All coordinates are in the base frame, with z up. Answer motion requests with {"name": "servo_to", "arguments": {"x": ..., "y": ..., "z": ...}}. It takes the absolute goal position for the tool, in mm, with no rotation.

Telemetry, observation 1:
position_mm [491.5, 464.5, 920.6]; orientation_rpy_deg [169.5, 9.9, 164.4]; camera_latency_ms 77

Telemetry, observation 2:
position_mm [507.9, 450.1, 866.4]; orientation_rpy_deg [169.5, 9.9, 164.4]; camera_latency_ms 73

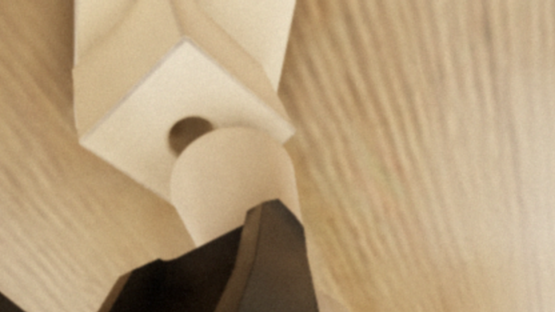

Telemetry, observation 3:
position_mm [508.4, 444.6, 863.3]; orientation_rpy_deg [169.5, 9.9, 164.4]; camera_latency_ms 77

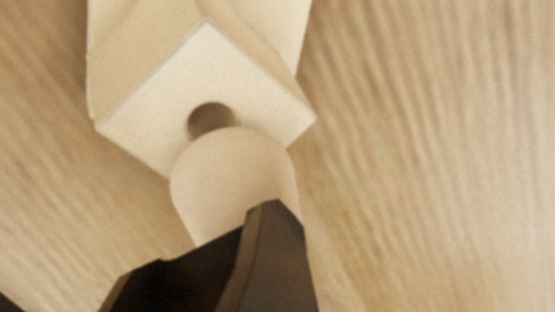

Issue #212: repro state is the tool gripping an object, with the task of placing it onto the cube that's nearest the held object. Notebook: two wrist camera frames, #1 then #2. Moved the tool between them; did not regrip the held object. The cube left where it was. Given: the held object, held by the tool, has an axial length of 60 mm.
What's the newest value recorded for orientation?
[169.5, 9.9, 164.4]
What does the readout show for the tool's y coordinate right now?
444.6
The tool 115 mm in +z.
{"name": "servo_to", "arguments": {"x": 508.4, "y": 444.6, "z": 978.3}}
